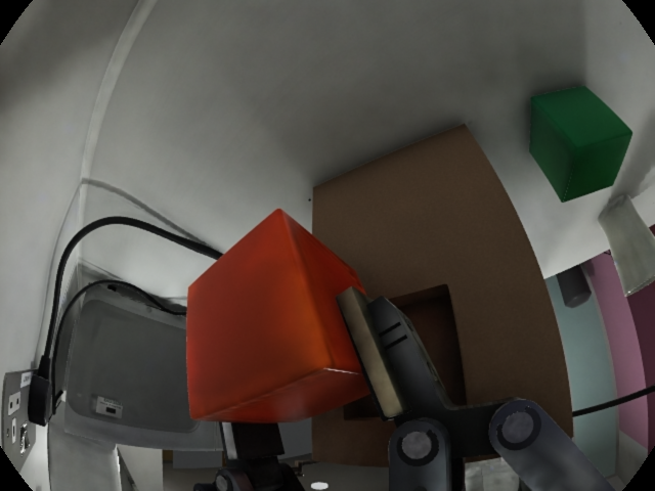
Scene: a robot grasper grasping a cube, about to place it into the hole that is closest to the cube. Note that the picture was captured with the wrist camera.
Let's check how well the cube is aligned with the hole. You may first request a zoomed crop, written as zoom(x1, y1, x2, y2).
zoom(150, 141, 500, 491)
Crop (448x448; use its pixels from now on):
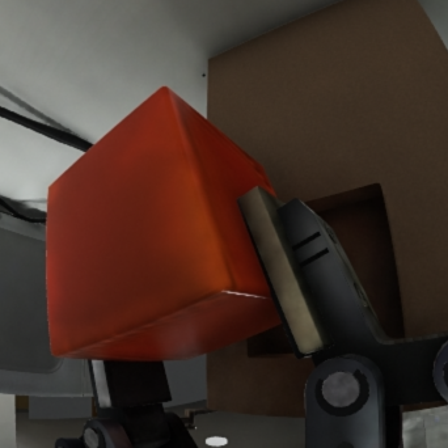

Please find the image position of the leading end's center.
(225, 264)

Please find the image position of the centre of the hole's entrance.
(315, 276)

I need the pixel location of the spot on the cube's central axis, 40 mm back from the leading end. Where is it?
(131, 233)

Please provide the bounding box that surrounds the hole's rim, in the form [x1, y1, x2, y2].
[242, 181, 405, 358]

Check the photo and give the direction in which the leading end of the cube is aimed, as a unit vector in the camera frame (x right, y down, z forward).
[0.55, 0.46, 0.70]

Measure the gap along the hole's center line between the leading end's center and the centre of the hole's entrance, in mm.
16.8 mm

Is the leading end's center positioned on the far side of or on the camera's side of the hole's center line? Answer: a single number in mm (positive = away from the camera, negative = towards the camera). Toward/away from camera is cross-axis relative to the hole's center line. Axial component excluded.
24.1

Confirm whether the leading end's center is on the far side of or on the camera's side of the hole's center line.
Far side

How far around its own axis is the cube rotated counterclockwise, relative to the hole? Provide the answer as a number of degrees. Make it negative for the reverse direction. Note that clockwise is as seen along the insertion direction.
20

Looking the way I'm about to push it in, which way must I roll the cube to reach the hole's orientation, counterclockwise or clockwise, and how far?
Clockwise, 20°.

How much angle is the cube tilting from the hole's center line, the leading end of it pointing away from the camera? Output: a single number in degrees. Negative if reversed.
-1

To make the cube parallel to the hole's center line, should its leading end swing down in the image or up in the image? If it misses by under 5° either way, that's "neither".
neither

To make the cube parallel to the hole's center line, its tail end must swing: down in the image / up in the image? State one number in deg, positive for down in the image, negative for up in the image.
1
